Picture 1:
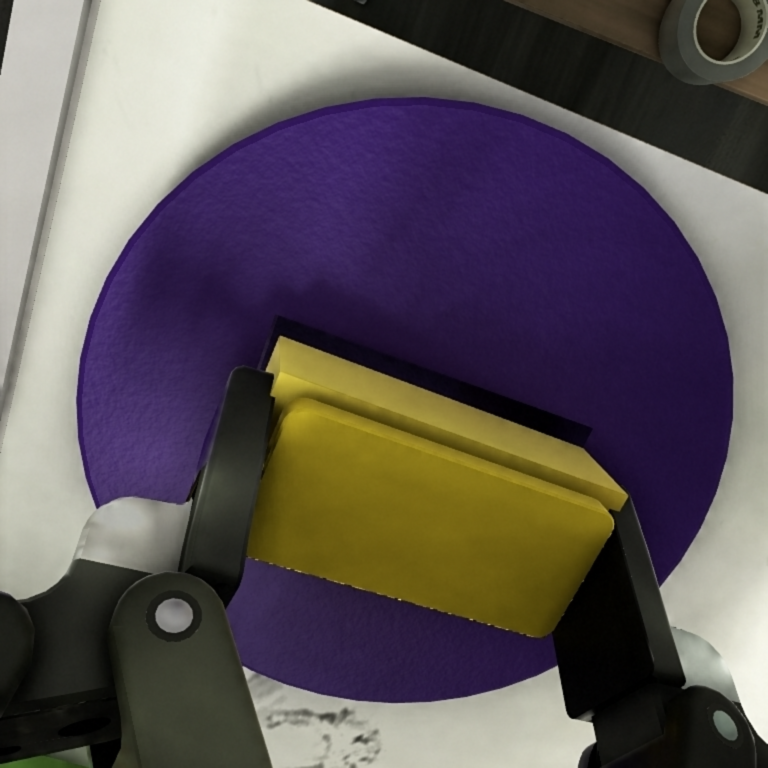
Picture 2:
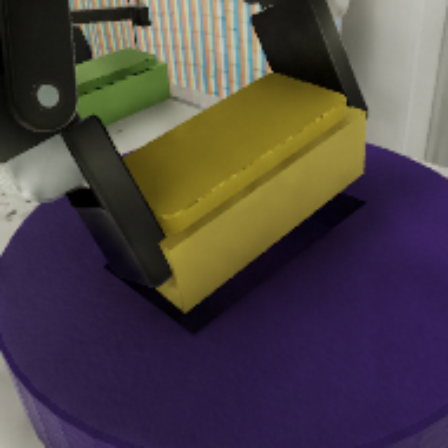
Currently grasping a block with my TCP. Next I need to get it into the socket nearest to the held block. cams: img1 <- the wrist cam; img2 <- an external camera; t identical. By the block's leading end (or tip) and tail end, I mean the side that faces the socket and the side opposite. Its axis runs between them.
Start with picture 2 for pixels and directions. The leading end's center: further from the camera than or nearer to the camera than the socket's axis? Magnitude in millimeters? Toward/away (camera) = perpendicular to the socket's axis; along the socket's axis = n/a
0.5 mm further

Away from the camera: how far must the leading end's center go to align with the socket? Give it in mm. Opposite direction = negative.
-0.5

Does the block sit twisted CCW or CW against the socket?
It sits twisted 3° CW.

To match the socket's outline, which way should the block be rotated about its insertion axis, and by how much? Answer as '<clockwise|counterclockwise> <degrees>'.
counterclockwise 3

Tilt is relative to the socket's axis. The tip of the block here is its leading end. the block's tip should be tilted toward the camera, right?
yes

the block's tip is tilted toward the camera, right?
no

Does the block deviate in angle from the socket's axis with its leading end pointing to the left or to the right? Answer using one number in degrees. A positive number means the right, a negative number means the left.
3
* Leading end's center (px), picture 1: (406, 467)
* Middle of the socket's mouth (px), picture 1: (406, 449)
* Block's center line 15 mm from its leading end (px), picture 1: (421, 507)
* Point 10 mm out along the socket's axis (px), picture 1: (409, 471)
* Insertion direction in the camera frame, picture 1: [-0.02, -0.34, 0.94]
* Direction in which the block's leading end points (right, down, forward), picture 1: [-0.14, -0.34, 0.93]
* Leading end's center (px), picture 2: (238, 209)
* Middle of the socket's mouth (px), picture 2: (240, 232)
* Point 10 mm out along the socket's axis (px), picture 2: (238, 201)
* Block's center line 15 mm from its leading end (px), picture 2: (231, 163)
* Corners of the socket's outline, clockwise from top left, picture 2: (102, 266), (271, 165), (367, 202), (193, 334)
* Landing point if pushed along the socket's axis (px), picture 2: (239, 231)
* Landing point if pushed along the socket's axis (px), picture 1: (405, 451)
